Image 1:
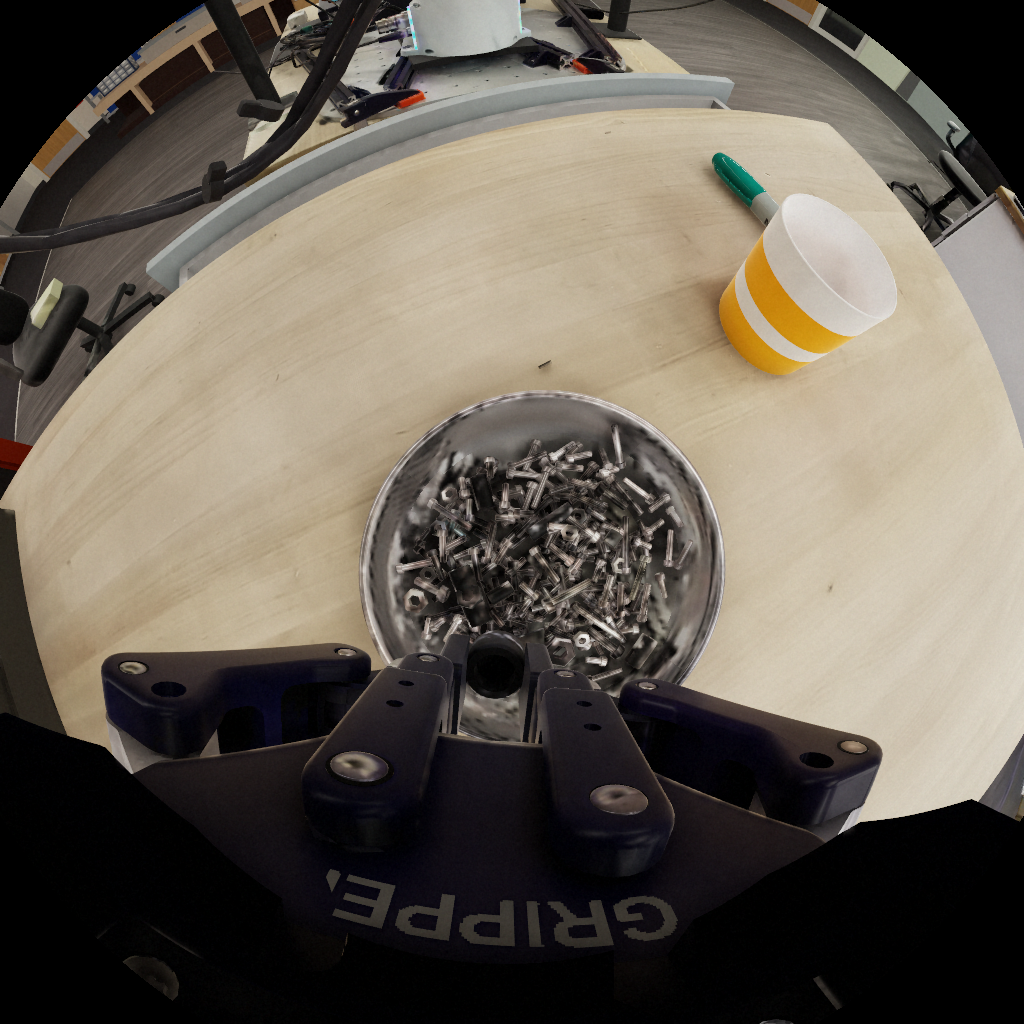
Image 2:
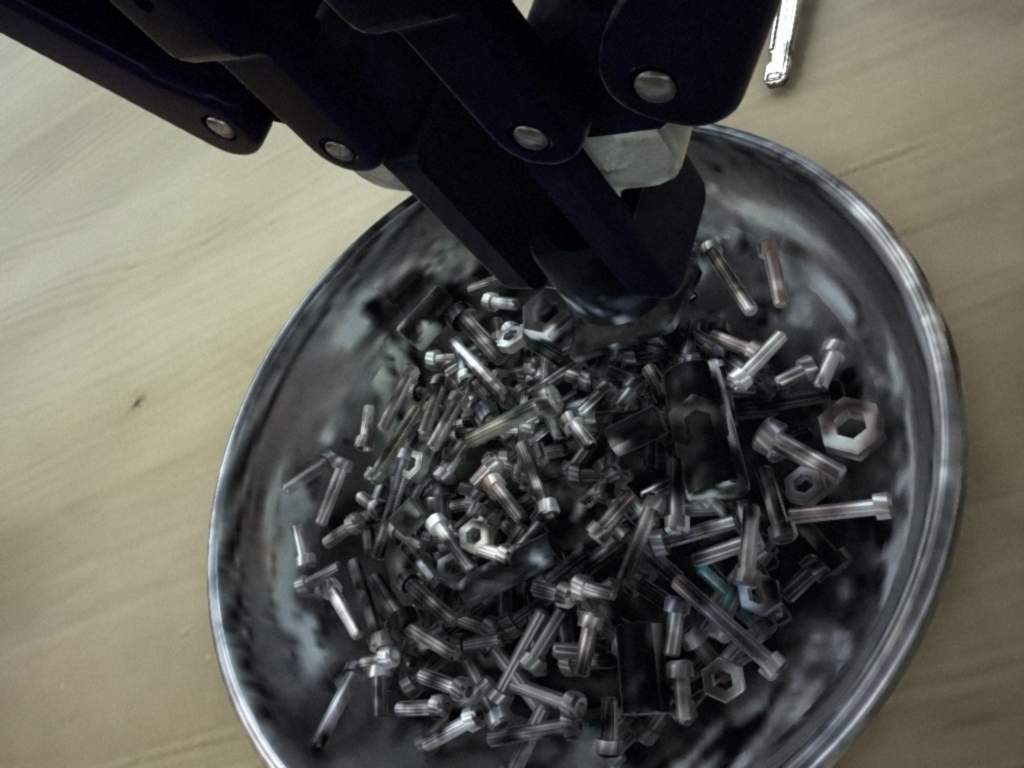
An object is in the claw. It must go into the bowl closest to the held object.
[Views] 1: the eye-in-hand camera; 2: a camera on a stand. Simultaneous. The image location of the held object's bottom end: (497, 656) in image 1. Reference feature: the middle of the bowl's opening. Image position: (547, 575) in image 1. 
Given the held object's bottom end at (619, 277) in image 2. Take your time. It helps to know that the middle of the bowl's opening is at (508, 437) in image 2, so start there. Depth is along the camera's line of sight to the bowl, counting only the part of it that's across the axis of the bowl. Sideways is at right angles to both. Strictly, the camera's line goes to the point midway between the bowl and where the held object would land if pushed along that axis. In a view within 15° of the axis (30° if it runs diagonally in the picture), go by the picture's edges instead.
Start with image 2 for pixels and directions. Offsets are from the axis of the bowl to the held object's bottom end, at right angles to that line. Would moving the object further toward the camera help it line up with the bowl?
Yes
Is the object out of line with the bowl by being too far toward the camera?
No
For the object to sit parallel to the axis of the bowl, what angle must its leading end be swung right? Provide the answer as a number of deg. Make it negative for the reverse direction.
3
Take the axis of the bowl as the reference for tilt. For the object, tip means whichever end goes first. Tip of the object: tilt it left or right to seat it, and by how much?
Right by 3°
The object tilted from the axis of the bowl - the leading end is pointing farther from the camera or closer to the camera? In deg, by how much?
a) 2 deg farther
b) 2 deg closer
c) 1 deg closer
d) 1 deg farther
b
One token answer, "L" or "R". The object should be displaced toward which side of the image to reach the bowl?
L
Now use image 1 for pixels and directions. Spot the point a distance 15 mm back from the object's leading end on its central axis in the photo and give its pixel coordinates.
(494, 671)
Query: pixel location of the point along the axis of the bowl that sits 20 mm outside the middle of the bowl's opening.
(551, 580)
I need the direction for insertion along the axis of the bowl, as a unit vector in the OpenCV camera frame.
[0.02, 0.08, 1.00]
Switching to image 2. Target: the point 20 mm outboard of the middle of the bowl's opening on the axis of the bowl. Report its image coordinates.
(450, 392)
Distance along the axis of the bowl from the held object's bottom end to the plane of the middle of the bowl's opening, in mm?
5.9 mm
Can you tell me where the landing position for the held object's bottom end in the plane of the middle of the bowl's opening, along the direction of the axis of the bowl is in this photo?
(631, 293)
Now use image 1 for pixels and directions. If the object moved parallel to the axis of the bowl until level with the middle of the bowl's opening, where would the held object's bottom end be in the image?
(498, 652)
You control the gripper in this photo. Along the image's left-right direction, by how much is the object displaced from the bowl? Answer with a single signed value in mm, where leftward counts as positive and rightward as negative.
+18.1 mm
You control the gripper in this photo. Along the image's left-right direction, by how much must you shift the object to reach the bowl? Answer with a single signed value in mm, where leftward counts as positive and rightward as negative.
-18.1 mm
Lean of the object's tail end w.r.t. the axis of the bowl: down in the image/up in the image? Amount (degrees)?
Down, 4 deg
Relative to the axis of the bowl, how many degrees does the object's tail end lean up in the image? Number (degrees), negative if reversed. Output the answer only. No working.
-4
